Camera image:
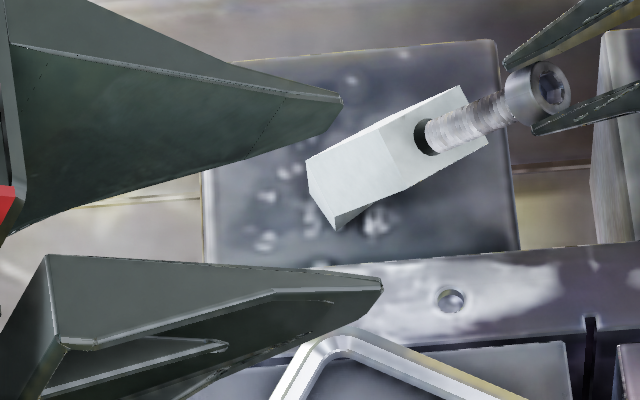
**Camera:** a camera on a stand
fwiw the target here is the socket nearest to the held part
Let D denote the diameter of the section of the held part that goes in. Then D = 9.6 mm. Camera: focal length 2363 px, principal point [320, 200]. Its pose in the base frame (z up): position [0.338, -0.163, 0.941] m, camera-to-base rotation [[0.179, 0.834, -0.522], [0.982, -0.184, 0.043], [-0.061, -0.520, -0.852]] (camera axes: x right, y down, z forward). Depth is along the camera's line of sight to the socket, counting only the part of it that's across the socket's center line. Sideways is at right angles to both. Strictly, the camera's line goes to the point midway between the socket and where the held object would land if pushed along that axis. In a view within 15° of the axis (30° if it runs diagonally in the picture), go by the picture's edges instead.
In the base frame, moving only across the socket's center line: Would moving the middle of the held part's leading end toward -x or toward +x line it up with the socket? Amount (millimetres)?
-x, 0.4 mm

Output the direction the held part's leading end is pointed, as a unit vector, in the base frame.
[-0.27, -0.65, -0.71]

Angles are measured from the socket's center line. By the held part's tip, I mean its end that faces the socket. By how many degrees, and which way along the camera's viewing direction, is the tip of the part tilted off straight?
14° toward the camera

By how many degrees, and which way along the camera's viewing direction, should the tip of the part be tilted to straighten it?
14° away from the camera

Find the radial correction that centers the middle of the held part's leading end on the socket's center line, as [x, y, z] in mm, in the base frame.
[-0.4, -0.1, 0.3]

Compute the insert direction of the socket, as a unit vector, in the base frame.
[-0.38, -0.45, -0.81]

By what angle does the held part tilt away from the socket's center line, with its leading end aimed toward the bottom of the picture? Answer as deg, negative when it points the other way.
0

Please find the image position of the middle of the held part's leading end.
[435, 137]

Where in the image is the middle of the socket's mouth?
[430, 137]

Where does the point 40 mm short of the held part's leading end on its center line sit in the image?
[536, 94]

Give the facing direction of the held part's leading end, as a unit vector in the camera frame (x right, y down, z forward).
[-0.64, 0.27, 0.72]

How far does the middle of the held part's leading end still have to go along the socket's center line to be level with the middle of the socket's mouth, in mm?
2.4 mm

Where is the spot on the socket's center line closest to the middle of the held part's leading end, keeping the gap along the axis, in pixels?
[434, 135]

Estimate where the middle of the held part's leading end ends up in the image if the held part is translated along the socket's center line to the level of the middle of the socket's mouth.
[430, 138]

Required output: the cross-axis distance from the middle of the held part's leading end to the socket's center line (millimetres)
0.5 mm
